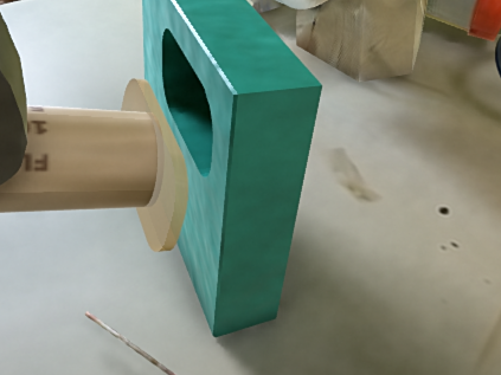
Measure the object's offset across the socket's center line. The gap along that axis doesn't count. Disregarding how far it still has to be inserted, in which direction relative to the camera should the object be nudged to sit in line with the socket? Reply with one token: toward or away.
away

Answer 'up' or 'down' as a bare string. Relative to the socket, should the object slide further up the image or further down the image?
up

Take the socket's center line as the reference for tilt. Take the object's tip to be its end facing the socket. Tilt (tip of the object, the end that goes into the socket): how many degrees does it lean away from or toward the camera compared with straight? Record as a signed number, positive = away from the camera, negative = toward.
7°

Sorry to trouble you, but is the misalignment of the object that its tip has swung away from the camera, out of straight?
Yes

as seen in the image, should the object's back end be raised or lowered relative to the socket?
it should be lowered.
